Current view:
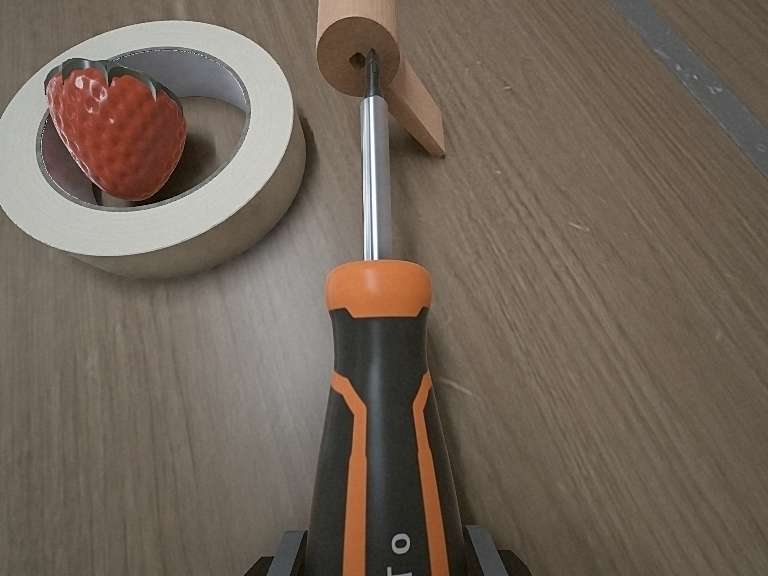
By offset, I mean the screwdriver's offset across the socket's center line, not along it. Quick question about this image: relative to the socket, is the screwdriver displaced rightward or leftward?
It's displaced rightward.

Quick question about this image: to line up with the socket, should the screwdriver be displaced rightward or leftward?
It should be displaced leftward.

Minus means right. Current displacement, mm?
-4.6 mm

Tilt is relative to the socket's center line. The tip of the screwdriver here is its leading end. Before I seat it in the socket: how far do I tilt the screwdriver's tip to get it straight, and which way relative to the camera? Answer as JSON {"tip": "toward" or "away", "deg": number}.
{"tip": "away", "deg": 10}

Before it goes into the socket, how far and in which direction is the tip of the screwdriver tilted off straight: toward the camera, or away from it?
10° toward the camera

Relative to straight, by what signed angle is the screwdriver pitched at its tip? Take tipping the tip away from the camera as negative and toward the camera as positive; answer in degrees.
+10°

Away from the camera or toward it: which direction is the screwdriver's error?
Toward the camera.

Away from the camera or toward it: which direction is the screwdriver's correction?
Away from the camera.
